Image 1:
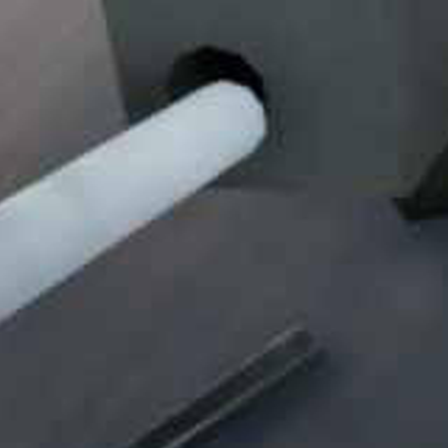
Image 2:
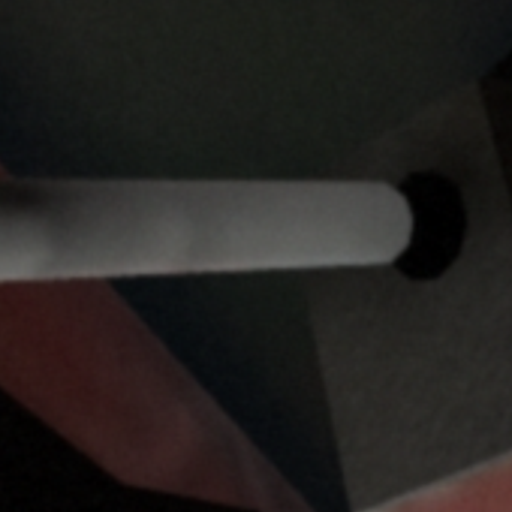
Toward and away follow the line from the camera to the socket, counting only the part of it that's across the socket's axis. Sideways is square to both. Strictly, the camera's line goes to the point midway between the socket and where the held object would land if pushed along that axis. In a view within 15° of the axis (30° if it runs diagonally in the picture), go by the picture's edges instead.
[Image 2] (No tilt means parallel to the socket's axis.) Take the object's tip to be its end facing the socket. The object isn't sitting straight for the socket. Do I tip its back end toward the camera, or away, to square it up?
Away
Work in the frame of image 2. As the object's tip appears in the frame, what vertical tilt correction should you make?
Tip tilted down
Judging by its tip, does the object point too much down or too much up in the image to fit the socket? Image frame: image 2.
up
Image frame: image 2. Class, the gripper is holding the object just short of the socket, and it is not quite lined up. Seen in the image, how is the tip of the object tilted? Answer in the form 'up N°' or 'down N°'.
up 5°
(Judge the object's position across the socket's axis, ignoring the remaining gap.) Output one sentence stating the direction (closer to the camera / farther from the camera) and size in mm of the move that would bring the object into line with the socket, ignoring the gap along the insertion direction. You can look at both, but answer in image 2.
Move it 2.4 mm closer to the camera.
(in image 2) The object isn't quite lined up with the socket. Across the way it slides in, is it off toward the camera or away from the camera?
away
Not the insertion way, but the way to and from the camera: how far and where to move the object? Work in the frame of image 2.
2.4 mm closer to the camera
